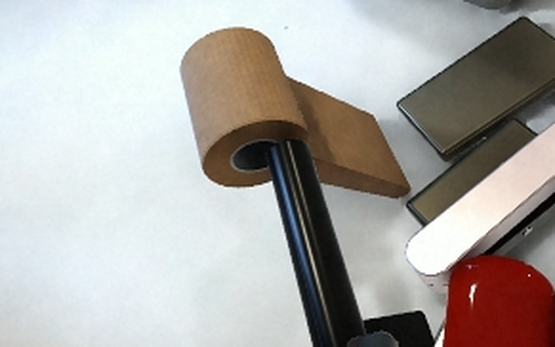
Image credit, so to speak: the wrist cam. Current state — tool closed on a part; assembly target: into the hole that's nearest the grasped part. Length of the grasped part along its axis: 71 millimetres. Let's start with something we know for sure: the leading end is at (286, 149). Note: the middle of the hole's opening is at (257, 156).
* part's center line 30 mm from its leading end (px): (328, 299)
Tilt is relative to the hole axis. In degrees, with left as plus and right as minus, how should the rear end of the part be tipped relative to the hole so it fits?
-4°
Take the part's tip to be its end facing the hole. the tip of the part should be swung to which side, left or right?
left
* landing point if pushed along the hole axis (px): (282, 138)
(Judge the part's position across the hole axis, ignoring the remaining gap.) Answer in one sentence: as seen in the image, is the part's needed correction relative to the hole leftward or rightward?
Its needed correction is leftward.
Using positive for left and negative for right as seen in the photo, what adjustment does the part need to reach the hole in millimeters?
+6 mm
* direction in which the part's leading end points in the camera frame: [-0.21, -0.81, 0.55]
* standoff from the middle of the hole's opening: 3 mm
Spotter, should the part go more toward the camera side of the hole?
No
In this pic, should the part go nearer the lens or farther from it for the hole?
Farther
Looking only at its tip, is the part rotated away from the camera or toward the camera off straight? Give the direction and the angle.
Toward the camera, 4°
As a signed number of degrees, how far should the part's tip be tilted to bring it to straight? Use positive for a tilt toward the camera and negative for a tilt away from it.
-4°
